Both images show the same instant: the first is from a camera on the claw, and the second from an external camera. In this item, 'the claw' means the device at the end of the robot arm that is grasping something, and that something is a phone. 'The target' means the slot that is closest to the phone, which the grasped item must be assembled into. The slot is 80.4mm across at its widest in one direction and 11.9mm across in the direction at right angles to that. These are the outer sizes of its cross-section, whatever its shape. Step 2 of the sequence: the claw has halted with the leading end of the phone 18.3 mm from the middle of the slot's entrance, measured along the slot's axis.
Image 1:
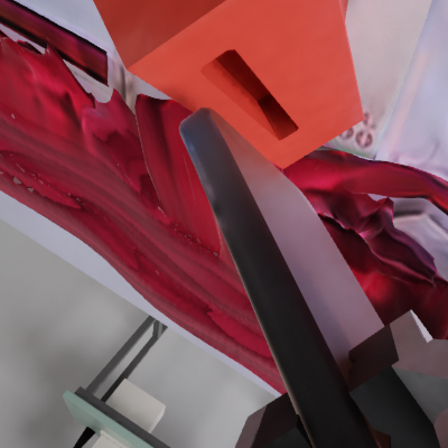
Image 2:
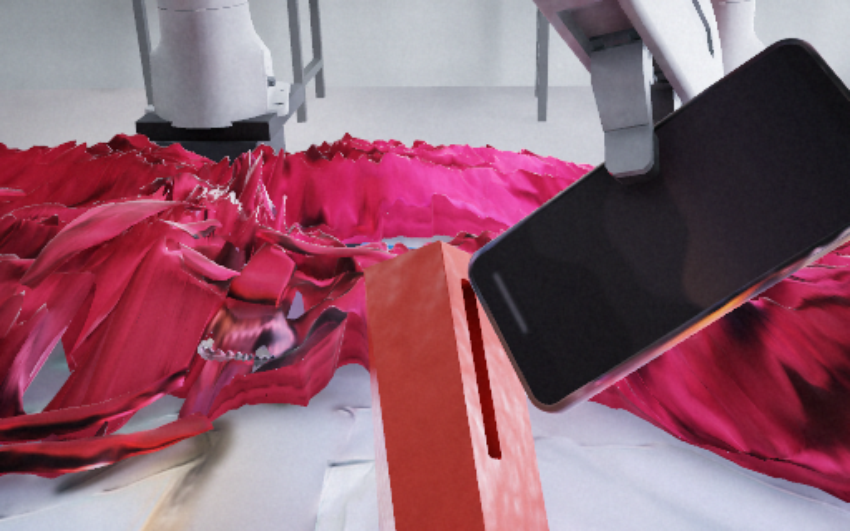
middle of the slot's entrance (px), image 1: [262, 107]
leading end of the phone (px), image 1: [252, 162]
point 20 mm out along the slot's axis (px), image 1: [286, 150]
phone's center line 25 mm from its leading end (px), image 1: [281, 214]
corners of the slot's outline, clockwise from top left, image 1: [197, 70], [232, 46], [300, 128], [279, 141]
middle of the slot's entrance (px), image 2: [480, 366]
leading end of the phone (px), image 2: [501, 340]
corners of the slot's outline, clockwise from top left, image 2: [459, 276], [473, 282], [502, 459], [488, 458]
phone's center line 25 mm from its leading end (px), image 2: [551, 308]
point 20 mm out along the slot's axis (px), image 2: [521, 354]
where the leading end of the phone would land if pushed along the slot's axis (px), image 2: [464, 352]
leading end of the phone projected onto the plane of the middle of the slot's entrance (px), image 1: [230, 121]
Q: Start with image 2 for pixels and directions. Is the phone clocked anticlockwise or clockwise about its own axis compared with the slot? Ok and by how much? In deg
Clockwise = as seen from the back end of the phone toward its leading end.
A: 0.6° anticlockwise
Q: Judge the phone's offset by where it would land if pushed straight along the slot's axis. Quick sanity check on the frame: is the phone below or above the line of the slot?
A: Above
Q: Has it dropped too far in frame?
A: No
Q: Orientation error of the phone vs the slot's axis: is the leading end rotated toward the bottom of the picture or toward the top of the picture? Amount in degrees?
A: 15.6° down
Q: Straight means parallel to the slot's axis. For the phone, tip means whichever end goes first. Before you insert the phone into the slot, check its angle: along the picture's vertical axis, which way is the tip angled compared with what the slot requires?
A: Down
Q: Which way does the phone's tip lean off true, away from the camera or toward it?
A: Toward
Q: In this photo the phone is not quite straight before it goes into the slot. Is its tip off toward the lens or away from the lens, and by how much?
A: Toward the lens, 9.8°
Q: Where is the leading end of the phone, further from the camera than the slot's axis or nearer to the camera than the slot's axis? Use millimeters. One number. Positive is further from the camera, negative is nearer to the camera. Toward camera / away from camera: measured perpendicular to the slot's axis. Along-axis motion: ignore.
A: -10.8
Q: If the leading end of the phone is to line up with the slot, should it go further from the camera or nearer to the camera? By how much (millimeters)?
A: 10.8 mm further
